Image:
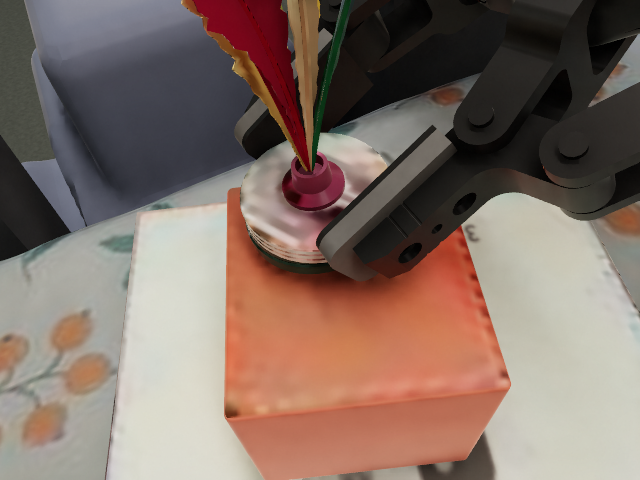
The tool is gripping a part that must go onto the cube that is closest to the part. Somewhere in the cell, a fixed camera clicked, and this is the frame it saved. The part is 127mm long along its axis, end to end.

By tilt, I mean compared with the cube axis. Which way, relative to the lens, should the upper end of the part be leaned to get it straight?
Away from the lens

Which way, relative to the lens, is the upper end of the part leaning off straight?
Toward the lens

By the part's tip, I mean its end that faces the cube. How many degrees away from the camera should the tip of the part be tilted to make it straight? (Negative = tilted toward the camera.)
-1.8°

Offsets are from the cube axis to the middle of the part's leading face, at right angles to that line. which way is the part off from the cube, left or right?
left

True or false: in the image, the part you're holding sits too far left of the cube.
True

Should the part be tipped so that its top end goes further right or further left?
right

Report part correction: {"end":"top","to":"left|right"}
{"end":"top","to":"right"}

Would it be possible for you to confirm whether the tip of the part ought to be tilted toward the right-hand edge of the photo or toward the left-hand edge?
It ought to be tilted toward the left-hand edge.

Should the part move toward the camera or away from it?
toward

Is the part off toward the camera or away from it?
away

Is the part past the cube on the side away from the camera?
Yes
